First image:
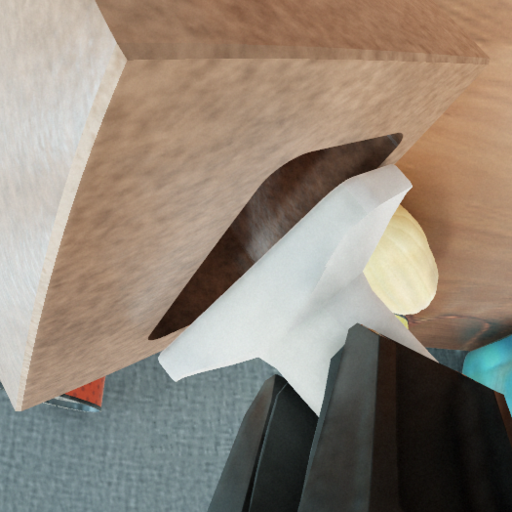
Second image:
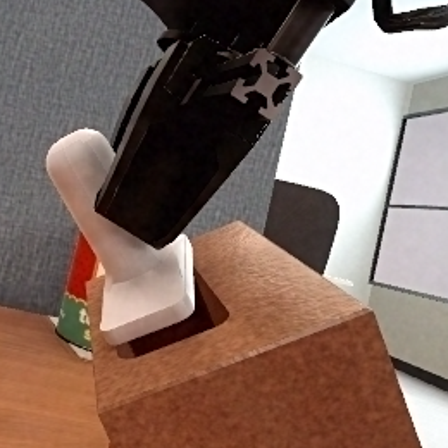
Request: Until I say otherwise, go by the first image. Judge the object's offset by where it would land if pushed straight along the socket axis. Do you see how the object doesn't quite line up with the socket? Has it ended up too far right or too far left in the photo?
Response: It's ended up too far left.
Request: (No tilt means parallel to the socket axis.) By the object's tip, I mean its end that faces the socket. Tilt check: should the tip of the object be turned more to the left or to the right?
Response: right
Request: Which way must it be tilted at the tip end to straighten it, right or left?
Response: right
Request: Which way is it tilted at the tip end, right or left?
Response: left
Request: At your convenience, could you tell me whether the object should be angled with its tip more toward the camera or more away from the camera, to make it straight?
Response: Away
